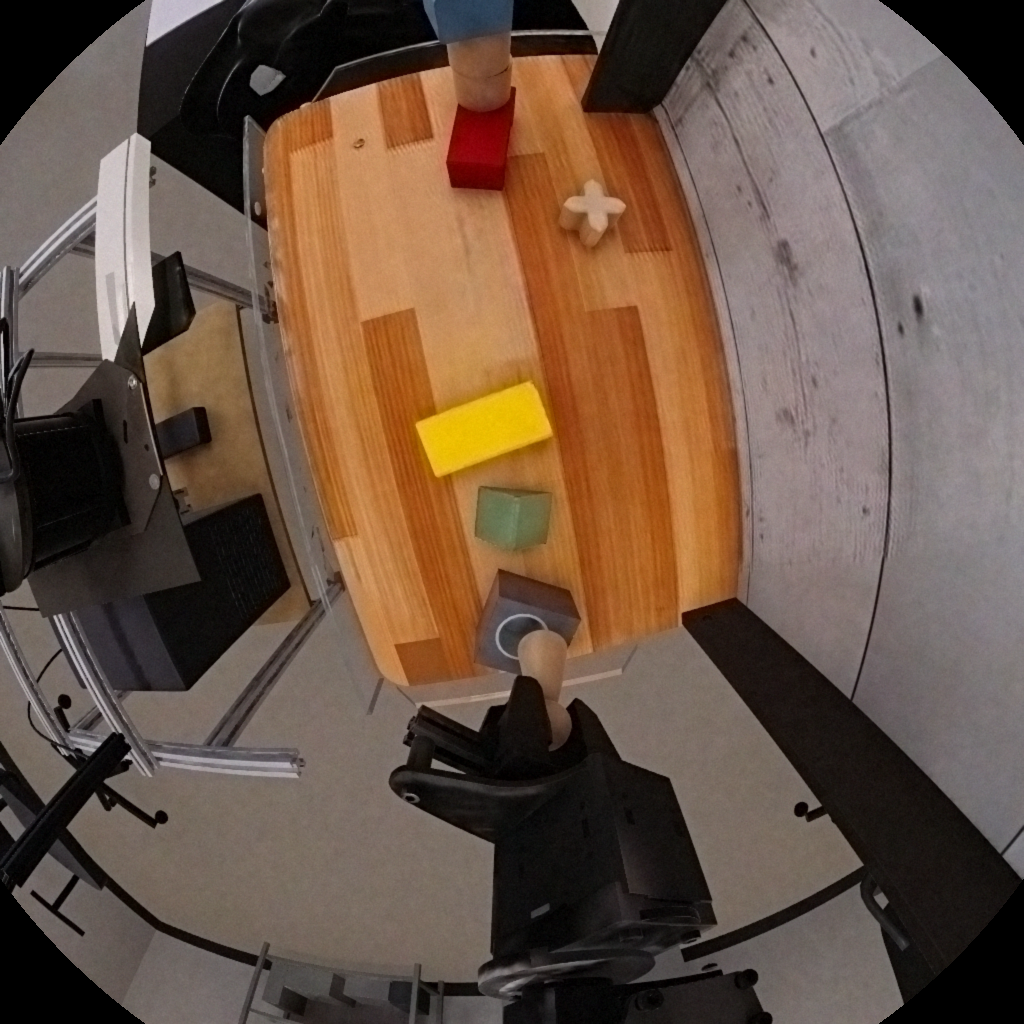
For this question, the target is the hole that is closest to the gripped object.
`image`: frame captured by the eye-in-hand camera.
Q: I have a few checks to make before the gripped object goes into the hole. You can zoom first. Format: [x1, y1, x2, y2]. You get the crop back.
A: [460, 560, 610, 710]
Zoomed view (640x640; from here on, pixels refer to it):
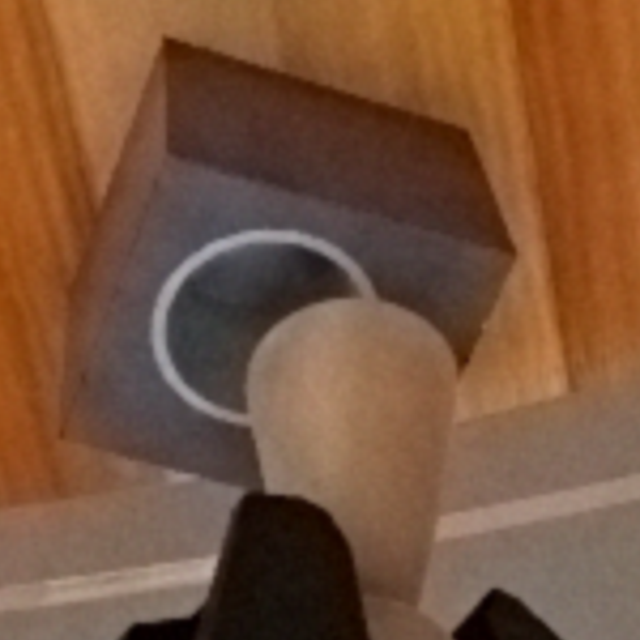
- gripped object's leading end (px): x=352, y=385
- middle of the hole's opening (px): x=266, y=330
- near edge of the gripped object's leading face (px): x=339, y=298
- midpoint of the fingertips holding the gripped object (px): x=351, y=623
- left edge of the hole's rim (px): x=165, y=345
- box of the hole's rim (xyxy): [164, 241, 368, 415]
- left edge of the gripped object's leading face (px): x=246, y=396
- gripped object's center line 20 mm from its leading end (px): x=356, y=496
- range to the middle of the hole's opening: 22.6 cm
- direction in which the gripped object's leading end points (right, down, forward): [0.04, -0.30, 0.95]
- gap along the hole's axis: 18.2 mm
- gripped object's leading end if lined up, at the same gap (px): x=276, y=411
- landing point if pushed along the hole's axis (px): x=336, y=306
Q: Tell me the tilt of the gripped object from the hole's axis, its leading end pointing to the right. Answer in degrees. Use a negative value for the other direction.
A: 4.9
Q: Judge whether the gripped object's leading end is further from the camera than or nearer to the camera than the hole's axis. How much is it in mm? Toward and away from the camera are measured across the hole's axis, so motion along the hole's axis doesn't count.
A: nearer, 1.9 mm
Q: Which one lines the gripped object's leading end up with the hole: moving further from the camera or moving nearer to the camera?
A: further
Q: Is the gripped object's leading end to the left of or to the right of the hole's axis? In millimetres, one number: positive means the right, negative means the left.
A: 8.8
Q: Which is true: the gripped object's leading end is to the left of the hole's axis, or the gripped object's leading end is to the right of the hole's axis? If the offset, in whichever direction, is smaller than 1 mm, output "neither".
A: right
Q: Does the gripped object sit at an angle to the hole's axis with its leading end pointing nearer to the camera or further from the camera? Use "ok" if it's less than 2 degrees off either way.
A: nearer
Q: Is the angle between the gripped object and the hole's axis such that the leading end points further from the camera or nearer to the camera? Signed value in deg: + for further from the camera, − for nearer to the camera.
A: -3.0
